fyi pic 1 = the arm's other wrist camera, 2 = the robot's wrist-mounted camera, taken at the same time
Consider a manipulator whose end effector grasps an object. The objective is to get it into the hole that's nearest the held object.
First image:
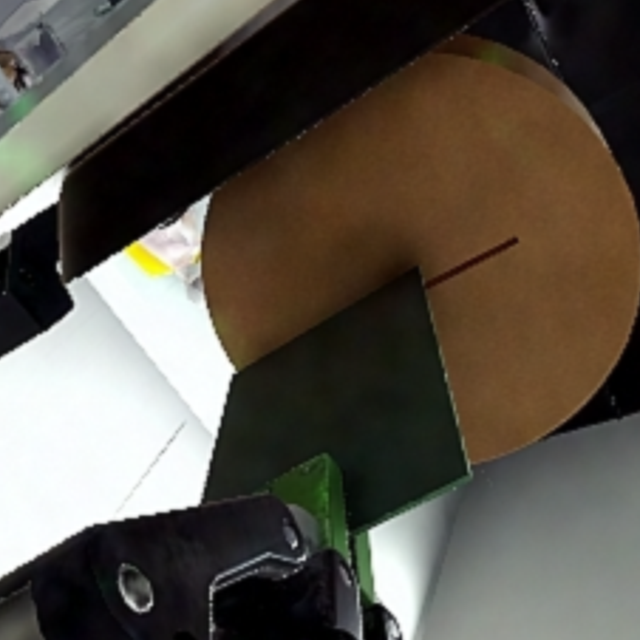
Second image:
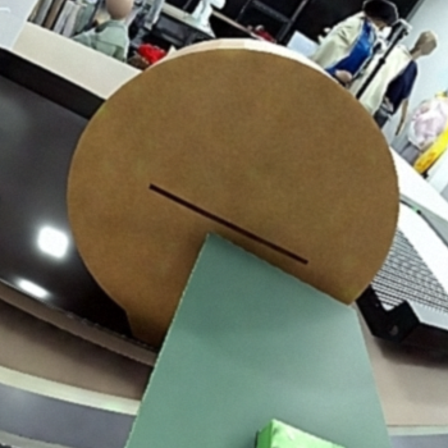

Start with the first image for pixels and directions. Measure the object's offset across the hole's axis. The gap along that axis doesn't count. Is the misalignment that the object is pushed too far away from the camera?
Yes

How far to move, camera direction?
19.1 mm toward the camera.

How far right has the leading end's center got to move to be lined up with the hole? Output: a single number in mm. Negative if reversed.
26.7

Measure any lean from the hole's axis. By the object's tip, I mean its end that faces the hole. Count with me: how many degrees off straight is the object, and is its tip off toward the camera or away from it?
3 degrees, away from the camera.

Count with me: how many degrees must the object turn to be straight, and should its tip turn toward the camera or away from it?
3 degrees, toward the camera.

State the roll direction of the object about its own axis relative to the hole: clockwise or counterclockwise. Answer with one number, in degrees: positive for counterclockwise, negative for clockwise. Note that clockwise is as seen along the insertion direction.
0

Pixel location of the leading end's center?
(322, 323)

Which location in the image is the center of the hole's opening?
(411, 293)

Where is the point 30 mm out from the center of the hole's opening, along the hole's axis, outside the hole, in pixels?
(402, 331)

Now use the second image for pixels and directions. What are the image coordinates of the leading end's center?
(285, 274)

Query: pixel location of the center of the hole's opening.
(231, 226)

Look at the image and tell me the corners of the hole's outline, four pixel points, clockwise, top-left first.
(150, 183), (309, 261), (306, 264), (148, 188)

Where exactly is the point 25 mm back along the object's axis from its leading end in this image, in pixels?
(285, 302)

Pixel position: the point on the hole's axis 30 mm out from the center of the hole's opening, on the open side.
(230, 265)

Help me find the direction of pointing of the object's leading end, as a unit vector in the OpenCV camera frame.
[-0.01, -0.36, 0.93]

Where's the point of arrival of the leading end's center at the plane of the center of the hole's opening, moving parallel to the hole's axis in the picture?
(284, 266)

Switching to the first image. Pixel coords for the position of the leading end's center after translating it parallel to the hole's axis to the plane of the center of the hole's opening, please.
(325, 316)

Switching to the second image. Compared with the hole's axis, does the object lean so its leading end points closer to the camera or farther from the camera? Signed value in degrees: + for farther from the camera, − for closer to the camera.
9
